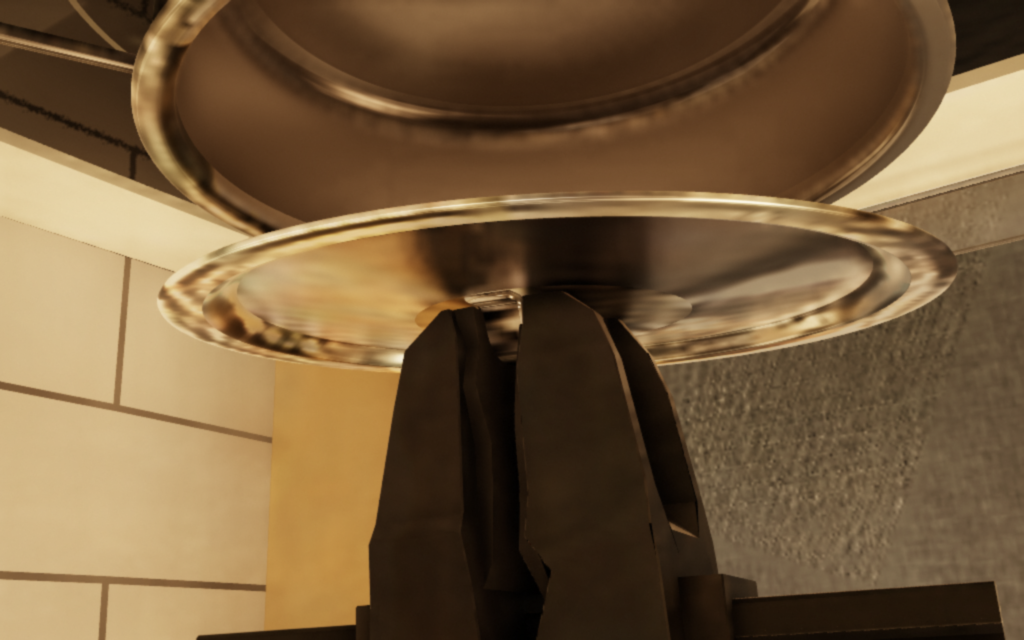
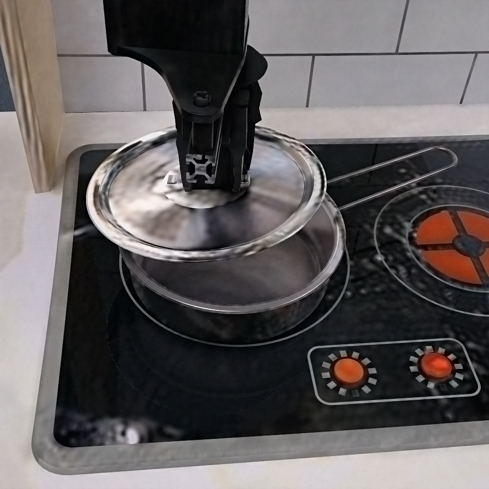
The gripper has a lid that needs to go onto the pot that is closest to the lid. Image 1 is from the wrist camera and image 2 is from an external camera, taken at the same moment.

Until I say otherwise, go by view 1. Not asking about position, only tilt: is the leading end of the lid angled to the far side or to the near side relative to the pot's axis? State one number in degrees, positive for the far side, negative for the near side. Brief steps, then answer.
Leading end at [552, 294]
10 mm back along its center line: [555, 367]
If it were straight, that would be at [557, 365]
The difference has a component of 2.1 px to the far side
At about 2.01 px/mm, that's 2.1 / 2.01 = 1.0 mm
Its rear end leans asin(1.0 / 10) = 6° that way, so its leading end points to the near side
=> -6
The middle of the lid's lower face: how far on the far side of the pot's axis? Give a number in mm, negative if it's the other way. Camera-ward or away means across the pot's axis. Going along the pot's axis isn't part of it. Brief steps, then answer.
View 1: leading end at [552, 294], pot at [542, 148]
View 2: leading end at [206, 188], pot at [231, 223]
Let g be the gap along the axis, d the offset away from view 1's camera, and s the offset to the right in view 1
s ≈ 0.1 mm
In view 1 it looks 19.3 mm out along the axis: 0.89 g + 0.46 d = 19.3
In view 2 it looks -11.3 mm across the axis (right is positive): -0.91 d - 0.41 s = -11.3
Solving: g = 15.3 mm, d = 12.4 mm
=> +12.4
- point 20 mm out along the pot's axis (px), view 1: [552, 296]
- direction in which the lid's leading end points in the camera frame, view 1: [-0.03, -0.98, 0.20]
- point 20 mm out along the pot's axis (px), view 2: [233, 188]
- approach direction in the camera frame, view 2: [-0.04, 0.72, 0.70]
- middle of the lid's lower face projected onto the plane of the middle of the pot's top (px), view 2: [206, 215]
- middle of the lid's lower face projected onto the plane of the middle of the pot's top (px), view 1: [545, 190]
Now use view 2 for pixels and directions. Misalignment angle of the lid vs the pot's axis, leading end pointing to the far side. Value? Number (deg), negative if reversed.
-4
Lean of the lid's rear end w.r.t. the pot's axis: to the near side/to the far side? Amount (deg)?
far side, 4 deg
